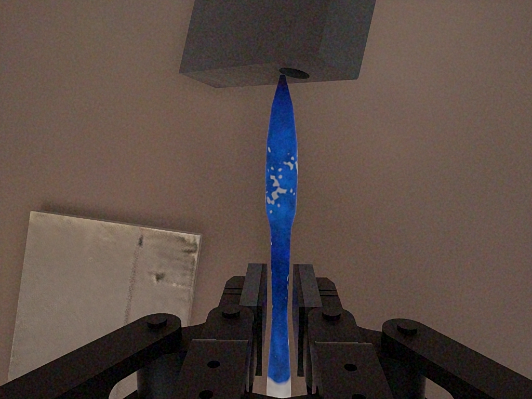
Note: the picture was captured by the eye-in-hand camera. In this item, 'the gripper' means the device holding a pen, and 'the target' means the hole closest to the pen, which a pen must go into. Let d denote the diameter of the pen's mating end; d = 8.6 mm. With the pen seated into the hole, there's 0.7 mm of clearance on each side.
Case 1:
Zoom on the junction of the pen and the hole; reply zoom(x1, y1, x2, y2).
zoom(210, 40, 360, 190)
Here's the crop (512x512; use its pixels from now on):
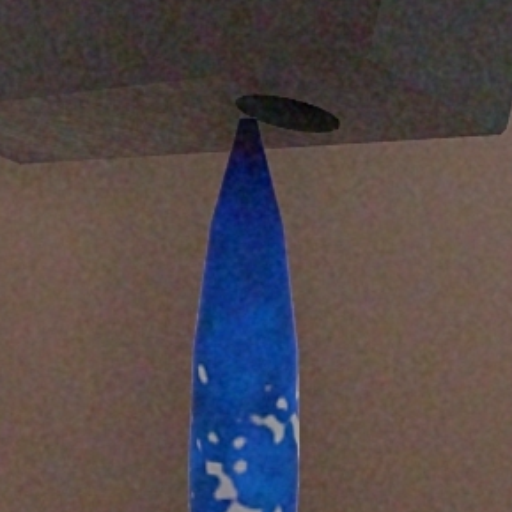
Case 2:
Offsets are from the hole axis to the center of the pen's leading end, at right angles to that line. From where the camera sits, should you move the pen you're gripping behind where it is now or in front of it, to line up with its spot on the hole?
In front
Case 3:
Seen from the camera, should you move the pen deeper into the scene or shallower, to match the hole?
Shallower
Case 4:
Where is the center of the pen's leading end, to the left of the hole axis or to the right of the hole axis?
left
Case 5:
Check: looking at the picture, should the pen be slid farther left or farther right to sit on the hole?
Farther right
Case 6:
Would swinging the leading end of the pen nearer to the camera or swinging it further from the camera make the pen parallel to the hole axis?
further
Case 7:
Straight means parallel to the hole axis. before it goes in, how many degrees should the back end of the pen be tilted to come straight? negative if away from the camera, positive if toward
+13°
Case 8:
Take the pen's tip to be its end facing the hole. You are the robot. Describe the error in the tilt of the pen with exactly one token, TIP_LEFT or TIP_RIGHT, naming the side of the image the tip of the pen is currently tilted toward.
TIP_LEFT
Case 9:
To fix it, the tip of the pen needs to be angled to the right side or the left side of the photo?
It needs to be angled to the right side.
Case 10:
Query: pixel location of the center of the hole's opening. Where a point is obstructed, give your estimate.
(287, 114)
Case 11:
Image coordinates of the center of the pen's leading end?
(248, 117)
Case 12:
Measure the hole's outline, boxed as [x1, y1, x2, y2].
[235, 94, 339, 132]
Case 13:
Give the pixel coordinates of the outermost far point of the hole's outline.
(283, 128)
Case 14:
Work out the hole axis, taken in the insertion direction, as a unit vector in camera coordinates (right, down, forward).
[0.22, -0.98, -0.02]
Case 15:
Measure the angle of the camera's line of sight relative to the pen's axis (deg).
88°
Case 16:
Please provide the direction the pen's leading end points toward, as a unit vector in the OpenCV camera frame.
[0.01, -0.97, -0.24]
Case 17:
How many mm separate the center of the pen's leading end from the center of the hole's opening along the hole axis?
0.5 mm
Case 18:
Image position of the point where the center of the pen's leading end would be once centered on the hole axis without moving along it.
(286, 119)
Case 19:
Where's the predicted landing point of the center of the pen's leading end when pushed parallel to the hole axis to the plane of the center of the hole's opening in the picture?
(249, 111)
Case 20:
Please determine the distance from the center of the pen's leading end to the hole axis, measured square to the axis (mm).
4.2 mm
